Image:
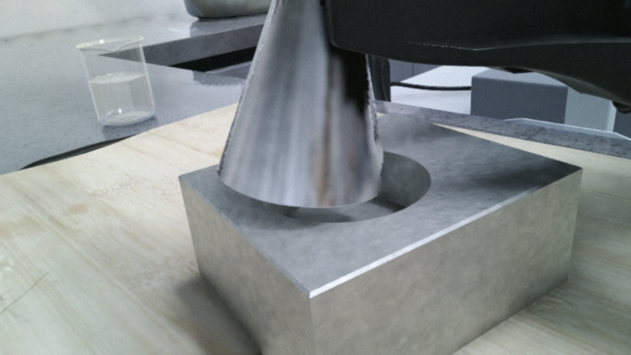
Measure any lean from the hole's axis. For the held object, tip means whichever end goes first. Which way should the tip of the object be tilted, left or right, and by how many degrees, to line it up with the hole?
Right, 10 degrees
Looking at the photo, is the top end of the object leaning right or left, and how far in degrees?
Right, 10°
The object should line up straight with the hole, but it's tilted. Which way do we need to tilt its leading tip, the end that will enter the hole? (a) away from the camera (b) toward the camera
a
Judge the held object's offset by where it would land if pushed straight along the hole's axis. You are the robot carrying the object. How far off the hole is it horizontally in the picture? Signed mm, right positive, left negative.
-9.8 mm
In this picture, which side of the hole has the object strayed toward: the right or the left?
It has strayed toward the left.
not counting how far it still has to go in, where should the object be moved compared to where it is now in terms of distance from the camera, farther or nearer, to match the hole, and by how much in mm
farther, 2.0 mm
